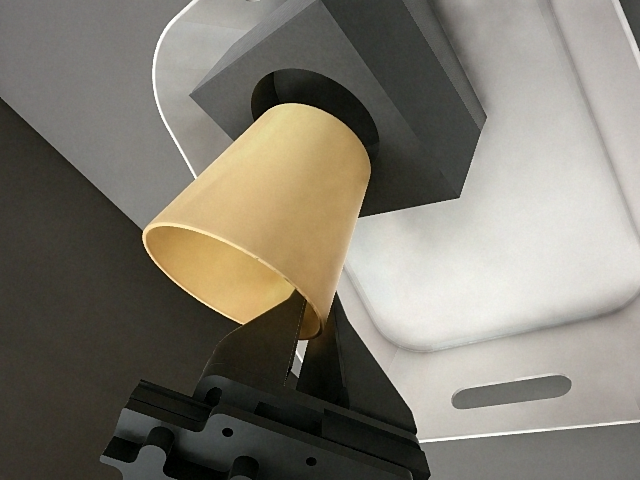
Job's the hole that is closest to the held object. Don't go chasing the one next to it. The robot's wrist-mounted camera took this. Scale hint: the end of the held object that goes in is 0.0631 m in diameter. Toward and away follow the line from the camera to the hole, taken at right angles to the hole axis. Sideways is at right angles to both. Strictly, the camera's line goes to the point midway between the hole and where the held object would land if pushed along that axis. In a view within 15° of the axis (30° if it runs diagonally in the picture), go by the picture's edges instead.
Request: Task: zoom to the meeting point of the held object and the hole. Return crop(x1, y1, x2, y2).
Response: crop(140, 20, 510, 390)
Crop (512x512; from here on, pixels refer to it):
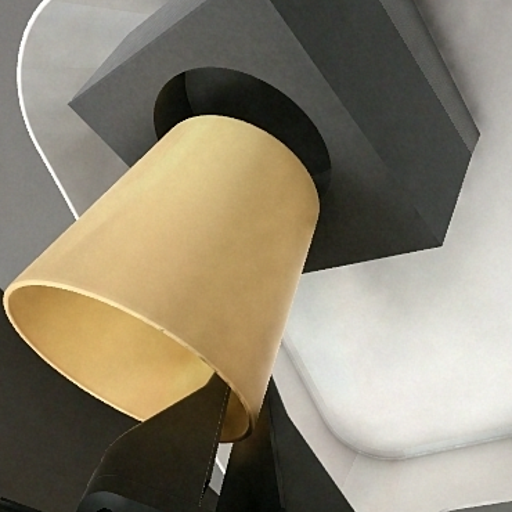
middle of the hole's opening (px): x=239, y=153
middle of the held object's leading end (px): x=240, y=184
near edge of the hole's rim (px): x=276, y=88
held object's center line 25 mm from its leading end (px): x=208, y=237
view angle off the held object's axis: 51°
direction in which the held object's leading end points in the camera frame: [0.40, -0.77, 0.49]
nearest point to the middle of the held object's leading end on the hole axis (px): x=231, y=166
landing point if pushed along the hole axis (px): x=248, y=170
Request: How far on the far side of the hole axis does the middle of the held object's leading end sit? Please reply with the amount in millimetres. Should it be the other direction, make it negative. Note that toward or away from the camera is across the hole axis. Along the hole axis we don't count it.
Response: 5
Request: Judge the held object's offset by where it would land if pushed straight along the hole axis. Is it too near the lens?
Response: No
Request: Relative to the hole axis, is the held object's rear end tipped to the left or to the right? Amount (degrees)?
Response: left, 1°
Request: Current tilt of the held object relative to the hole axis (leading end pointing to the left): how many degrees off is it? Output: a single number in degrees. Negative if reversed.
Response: -1
